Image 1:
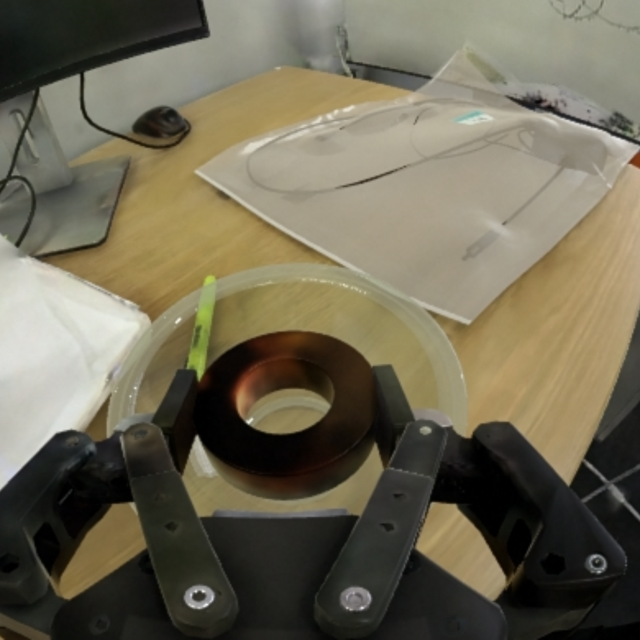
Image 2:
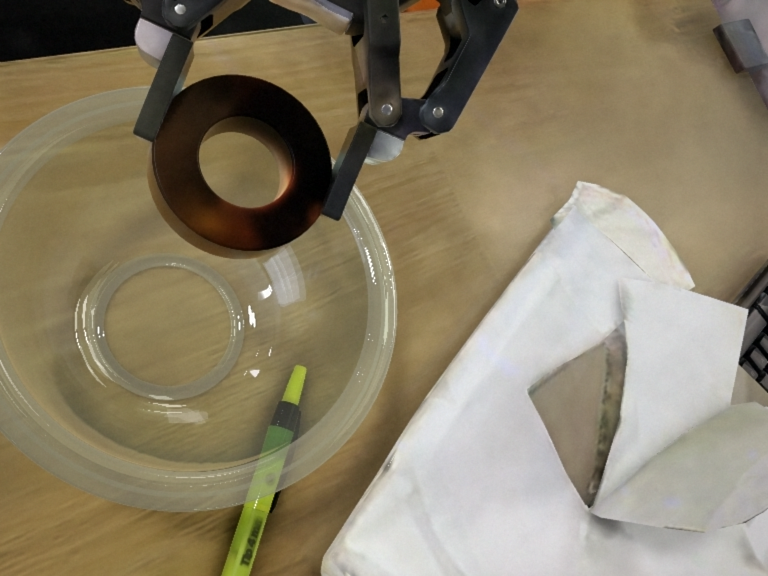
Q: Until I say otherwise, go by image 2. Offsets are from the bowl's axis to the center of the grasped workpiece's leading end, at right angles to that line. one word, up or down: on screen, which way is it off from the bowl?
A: up

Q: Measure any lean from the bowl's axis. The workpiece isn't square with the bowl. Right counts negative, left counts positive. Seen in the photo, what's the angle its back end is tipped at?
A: 2°

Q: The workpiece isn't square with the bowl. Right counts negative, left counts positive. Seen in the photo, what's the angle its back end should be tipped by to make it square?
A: -2°

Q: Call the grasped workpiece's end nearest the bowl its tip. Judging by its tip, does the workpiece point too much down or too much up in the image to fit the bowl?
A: up

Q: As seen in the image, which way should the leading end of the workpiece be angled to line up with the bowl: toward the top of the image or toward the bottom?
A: bottom

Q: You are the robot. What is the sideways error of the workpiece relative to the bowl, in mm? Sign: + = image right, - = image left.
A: +3.6 mm

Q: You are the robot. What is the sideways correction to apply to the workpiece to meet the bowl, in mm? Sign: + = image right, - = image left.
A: -3.6 mm

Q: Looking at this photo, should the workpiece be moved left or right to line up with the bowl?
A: It should be moved left.
